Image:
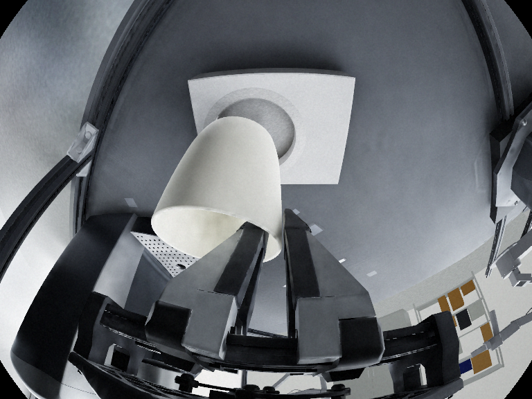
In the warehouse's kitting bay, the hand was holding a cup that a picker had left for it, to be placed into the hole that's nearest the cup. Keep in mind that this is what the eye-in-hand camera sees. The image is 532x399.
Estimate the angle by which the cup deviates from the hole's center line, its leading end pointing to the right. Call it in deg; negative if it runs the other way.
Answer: 0
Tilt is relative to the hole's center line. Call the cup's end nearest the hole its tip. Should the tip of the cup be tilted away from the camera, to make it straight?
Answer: Yes
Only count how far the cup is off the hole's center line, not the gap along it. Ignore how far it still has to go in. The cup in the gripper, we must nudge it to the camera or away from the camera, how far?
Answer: To the camera, 6.1 mm.
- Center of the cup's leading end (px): (237, 145)
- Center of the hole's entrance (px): (253, 138)
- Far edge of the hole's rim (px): (245, 172)
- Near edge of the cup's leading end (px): (243, 116)
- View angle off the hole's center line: 26°
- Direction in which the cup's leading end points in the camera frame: [0.08, -0.82, 0.57]
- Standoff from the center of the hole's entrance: 6.7 mm
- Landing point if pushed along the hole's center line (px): (238, 141)
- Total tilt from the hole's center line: 14°
